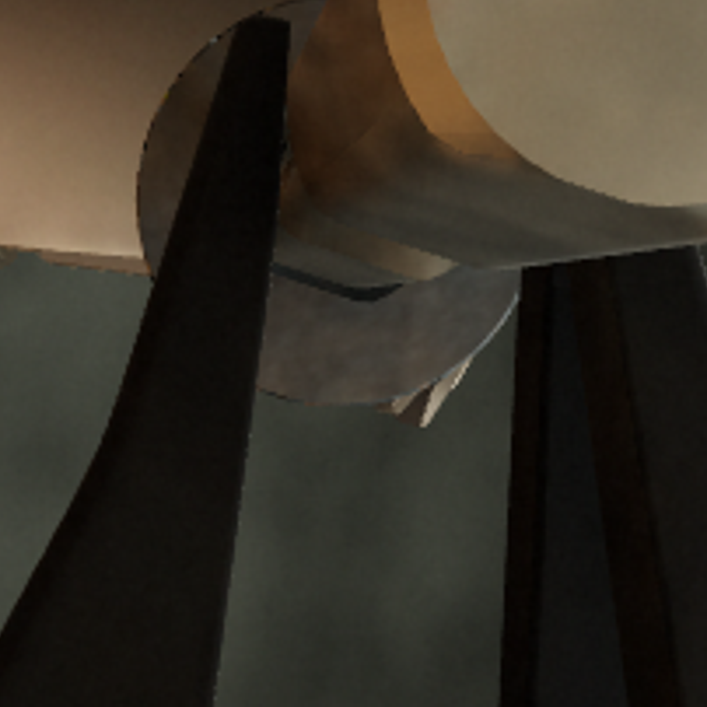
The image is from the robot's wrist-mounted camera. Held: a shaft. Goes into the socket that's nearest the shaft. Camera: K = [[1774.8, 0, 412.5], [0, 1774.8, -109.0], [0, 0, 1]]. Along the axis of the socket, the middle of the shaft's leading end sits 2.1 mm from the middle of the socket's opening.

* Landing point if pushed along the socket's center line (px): [334, 195]
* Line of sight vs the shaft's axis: 6°
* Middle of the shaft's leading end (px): [332, 196]
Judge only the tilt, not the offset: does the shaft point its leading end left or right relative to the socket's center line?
Left
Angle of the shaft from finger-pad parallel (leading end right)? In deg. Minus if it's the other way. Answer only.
0
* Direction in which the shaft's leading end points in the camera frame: [-0.13, 0.23, 0.96]
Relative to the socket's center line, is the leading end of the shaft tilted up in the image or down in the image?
Down
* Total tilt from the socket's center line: 12°
